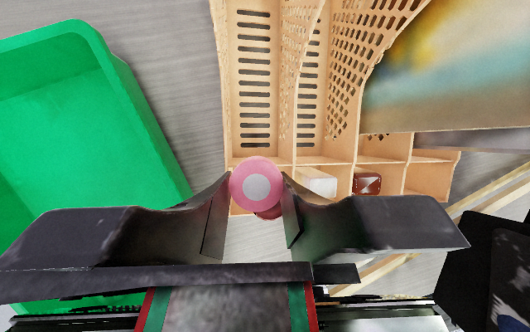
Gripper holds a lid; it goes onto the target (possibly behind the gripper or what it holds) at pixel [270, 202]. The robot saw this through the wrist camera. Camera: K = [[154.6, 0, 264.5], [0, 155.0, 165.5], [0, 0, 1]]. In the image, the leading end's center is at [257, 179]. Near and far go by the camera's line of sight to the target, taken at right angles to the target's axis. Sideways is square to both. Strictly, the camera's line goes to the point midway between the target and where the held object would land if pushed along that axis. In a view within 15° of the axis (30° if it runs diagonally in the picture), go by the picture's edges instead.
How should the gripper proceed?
Tilt the lid's rear end 6 deg right and 2 deg away from the camera, pivoting on its leading end. Move the lid 4.0 mm right and 29.6 mm away from the camera. Then push it straight on.
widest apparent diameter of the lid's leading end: 47 px
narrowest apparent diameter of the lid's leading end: 46 px
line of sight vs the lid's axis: 14 deg
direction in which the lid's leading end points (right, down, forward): [-0.03, -0.16, 0.99]
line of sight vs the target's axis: 25 deg
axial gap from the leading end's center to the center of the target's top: 6.8 mm
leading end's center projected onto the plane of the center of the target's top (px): [256, 177]
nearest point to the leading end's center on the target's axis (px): [272, 204]
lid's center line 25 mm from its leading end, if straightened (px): [260, 187]
